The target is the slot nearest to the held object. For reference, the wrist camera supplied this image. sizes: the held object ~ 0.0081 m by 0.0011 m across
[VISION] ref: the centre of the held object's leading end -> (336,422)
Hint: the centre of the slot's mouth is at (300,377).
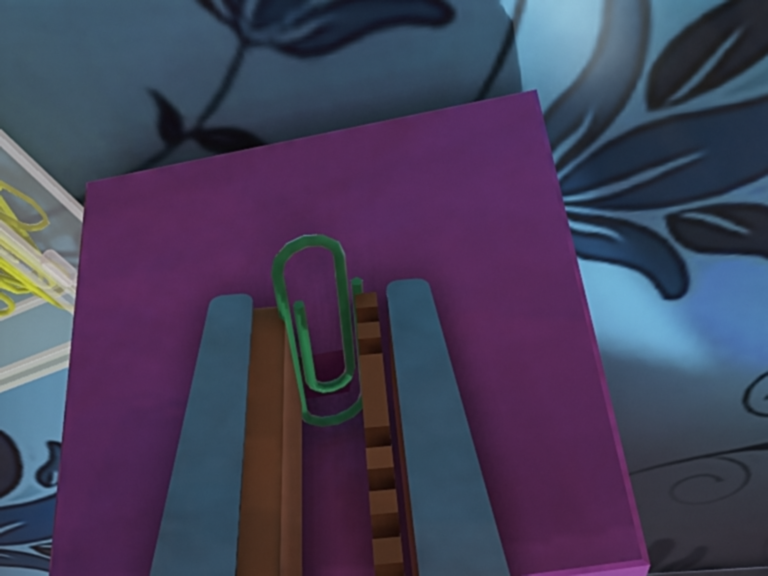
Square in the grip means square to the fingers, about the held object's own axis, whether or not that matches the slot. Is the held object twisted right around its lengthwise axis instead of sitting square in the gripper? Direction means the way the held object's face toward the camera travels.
yes
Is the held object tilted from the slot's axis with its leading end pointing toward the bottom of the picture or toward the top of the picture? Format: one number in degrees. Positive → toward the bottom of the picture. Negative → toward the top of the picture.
+12.9
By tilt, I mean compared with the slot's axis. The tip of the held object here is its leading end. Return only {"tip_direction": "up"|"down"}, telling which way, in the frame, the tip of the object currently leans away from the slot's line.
{"tip_direction": "down"}
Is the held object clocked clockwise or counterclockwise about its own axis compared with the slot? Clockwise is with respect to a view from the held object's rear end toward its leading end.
counterclockwise
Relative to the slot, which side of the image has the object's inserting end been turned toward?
Left
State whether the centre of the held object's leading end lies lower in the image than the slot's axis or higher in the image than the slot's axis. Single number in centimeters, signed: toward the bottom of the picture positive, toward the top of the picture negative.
+0.61
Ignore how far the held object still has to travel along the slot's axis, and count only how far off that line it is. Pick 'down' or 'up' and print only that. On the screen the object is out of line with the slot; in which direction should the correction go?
up
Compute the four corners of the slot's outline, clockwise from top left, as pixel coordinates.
(249,365), (351,348), (354,390), (249,408)
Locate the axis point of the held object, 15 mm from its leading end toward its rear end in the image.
(326,338)
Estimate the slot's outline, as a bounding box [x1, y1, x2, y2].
[249, 348, 354, 408]
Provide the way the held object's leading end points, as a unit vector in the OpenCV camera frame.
[0.03, 0.66, 0.75]
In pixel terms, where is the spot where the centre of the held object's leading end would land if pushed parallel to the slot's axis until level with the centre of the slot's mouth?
(339,425)
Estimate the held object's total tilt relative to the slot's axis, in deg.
16.0
